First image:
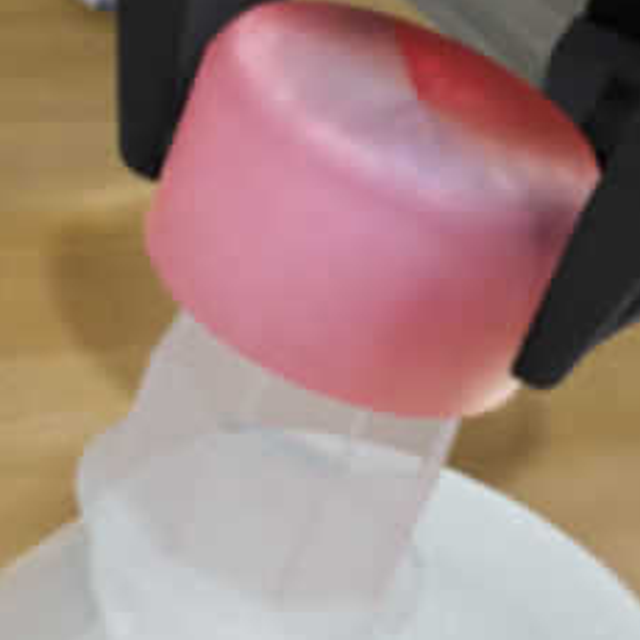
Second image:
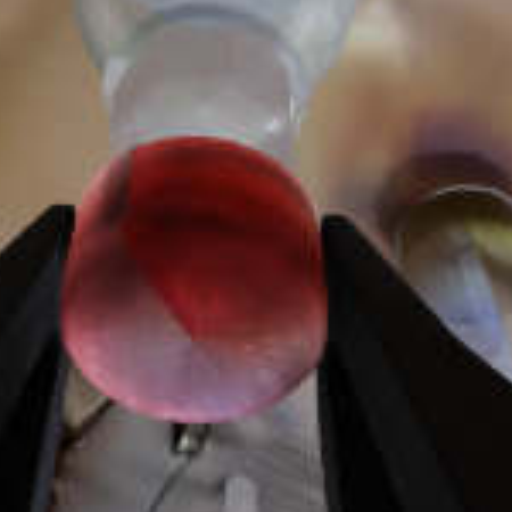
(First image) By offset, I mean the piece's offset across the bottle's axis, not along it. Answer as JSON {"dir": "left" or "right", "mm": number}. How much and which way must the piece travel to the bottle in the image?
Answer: {"dir": "right", "mm": 1}

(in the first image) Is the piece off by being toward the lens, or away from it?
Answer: Toward the lens, 5 mm.

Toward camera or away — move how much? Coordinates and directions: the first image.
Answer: 5 mm away from the camera.

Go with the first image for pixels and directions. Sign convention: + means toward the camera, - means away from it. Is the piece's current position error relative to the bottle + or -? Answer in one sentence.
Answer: The error is +.
